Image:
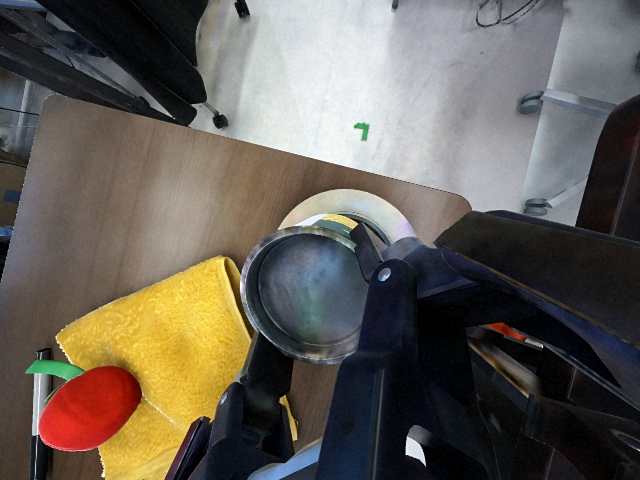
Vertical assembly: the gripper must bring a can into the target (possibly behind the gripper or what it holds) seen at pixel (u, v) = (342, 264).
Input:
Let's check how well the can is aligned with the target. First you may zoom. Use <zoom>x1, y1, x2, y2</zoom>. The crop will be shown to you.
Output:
<zoom>220, 140, 430, 350</zoom>
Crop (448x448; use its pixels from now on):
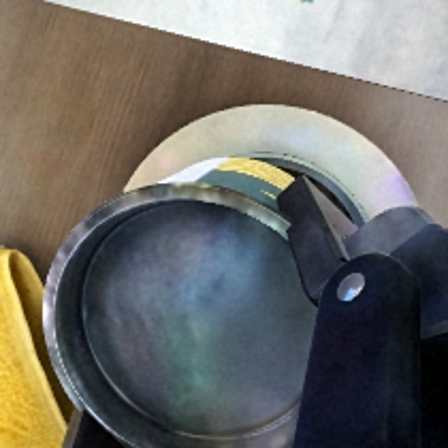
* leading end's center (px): (233, 254)
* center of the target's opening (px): (260, 266)
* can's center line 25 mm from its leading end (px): (218, 284)
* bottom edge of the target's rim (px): (260, 376)
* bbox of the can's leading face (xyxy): [141, 157, 333, 342]
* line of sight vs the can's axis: 21 degrees
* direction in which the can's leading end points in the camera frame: [0.20, -0.24, 0.95]

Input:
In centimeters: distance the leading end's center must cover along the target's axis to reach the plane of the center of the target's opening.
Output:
Hard to tell from nearly end-on: probably 0.40 to 2.00 cm. A look from the side would settle it.
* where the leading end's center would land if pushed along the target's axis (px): (236, 251)
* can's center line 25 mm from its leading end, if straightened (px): (224, 263)
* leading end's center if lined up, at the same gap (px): (259, 270)

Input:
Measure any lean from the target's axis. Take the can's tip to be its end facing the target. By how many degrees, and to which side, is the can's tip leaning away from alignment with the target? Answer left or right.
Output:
4 degrees, right

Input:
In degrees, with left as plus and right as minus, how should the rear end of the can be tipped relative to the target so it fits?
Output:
-4°

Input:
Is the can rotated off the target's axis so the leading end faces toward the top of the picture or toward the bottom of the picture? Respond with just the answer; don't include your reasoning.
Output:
up

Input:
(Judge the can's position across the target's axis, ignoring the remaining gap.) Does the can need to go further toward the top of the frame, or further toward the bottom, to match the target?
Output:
Further toward the bottom

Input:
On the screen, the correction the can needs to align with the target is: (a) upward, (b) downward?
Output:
(b) downward

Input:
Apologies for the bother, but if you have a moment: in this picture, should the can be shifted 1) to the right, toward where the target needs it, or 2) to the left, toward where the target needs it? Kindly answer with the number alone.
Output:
1

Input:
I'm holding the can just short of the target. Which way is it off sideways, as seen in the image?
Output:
Left.
